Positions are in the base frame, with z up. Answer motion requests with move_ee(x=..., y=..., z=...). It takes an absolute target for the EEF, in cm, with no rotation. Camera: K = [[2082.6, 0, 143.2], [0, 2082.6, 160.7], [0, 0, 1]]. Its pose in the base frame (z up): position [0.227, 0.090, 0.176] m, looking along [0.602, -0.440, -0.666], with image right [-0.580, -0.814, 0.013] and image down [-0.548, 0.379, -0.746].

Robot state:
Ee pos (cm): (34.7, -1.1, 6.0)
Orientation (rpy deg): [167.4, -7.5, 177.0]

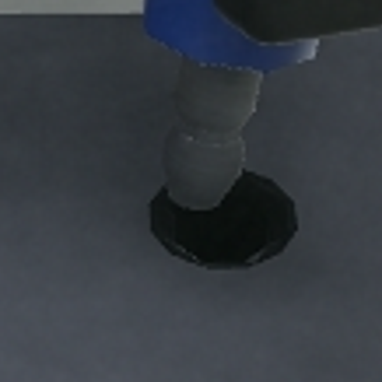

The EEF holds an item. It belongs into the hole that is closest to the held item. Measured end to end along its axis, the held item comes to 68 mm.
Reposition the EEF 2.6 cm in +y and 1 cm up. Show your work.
Now at (34.7, -1.1, 6.0)
Move by (0.0, 2.6, 1.0)
x: 34.7 + 0.0 = 34.7
y: -1.1 + 2.6 = 1.5
z: 6.0 + 1.0 = 7.0
Final answer: move_ee(x=34.7, y=1.5, z=7.0)

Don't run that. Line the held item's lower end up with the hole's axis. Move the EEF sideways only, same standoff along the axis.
move_ee(x=34.9, y=-1.6, z=6.0)
